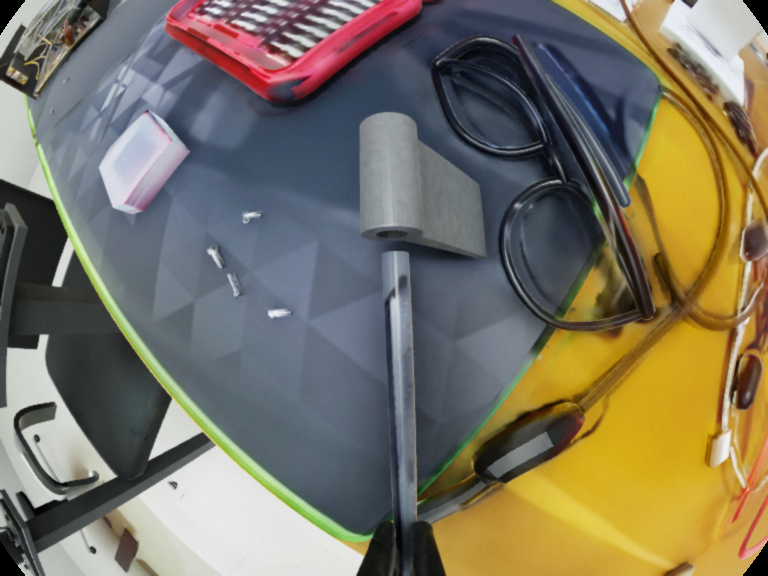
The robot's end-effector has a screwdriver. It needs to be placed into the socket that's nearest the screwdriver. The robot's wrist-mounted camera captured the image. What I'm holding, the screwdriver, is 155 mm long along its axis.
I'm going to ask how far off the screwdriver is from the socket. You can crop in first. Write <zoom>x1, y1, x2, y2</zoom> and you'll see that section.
<zoom>320, 210, 490, 380</zoom>
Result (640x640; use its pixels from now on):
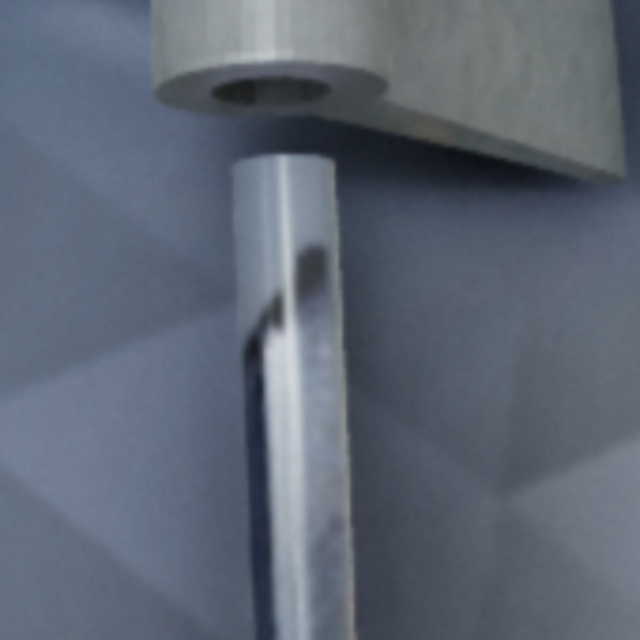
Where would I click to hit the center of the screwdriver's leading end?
(282,163)
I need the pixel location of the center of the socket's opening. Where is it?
(271,91)
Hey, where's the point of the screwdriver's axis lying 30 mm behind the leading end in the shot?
(302,592)
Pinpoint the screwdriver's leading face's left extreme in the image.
(231,166)
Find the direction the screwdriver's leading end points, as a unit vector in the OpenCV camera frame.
[-0.04, -1.00, 0.08]
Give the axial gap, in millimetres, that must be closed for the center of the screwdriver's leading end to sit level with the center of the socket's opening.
4 mm
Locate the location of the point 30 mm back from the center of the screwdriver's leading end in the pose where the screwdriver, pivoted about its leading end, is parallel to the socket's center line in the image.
(295,592)
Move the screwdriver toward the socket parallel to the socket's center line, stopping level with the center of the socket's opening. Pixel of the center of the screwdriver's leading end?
(281,114)
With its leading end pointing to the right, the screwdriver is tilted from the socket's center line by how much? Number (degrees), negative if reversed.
-1
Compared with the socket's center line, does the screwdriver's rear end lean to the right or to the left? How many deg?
Right, 1°
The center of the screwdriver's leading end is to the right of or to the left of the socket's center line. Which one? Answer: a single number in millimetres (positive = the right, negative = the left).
1
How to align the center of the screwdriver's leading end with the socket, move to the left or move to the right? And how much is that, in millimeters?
Left, 1 mm
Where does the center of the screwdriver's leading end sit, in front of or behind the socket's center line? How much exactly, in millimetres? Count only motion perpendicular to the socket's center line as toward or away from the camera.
Behind, 7 mm
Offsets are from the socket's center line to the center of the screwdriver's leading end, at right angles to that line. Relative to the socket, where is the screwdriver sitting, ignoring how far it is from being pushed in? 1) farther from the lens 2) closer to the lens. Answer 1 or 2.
1
